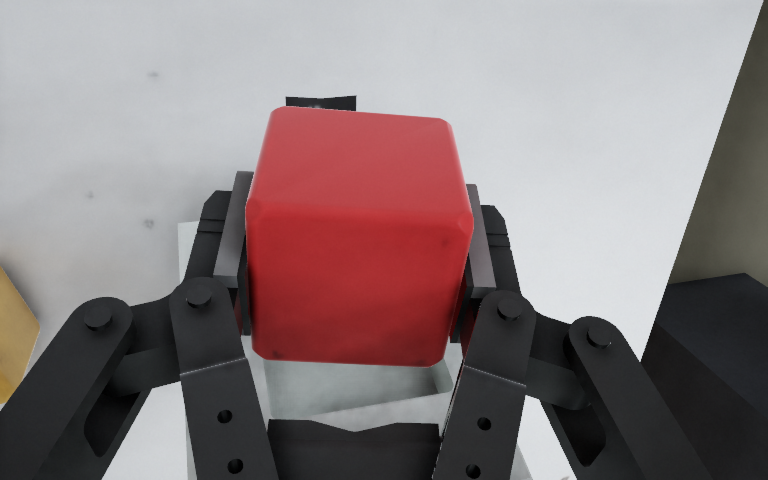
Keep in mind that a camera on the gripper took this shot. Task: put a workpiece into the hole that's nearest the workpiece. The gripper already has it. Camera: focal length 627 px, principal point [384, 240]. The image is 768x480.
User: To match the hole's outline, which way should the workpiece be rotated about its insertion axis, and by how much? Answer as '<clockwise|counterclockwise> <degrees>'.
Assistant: counterclockwise 14
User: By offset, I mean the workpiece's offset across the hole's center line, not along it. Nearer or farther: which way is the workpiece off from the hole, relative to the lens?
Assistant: Nearer
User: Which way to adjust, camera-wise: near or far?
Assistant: Far.
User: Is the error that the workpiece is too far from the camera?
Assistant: No
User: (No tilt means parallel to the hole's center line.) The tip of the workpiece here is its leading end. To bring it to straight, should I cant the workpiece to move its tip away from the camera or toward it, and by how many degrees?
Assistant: Tip away from the camera, 7°
